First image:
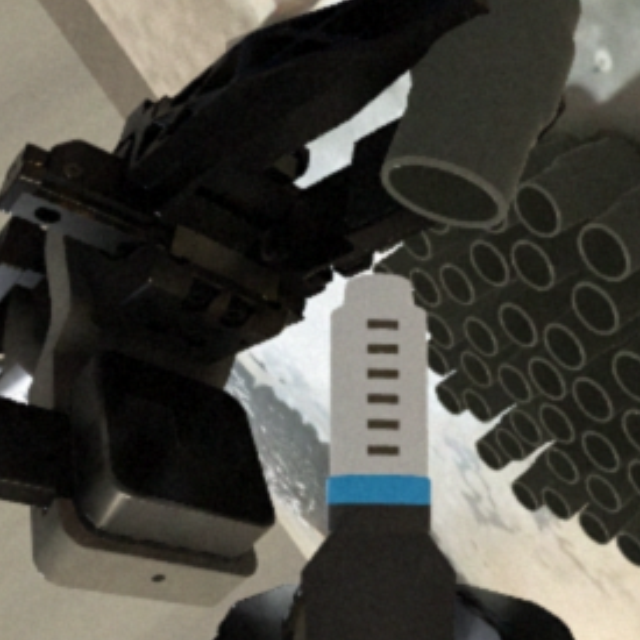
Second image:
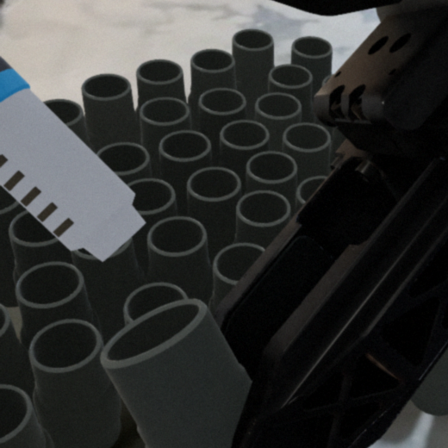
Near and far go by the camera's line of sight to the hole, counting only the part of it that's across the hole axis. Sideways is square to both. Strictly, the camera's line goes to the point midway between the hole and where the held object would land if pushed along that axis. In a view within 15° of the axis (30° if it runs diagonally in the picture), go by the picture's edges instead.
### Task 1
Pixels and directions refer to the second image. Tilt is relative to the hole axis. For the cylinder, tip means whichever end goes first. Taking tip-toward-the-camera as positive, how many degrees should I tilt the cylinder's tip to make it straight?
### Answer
-12 degrees

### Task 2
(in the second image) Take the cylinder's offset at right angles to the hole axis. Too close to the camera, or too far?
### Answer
Too close.

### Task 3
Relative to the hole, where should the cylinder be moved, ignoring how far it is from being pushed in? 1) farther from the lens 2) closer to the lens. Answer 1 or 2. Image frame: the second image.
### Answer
1

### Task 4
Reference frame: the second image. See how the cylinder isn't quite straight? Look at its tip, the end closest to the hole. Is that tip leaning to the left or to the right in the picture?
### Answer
Right

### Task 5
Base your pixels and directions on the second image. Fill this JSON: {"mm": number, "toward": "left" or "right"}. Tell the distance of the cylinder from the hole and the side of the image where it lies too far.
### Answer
{"mm": 3.4, "toward": "right"}
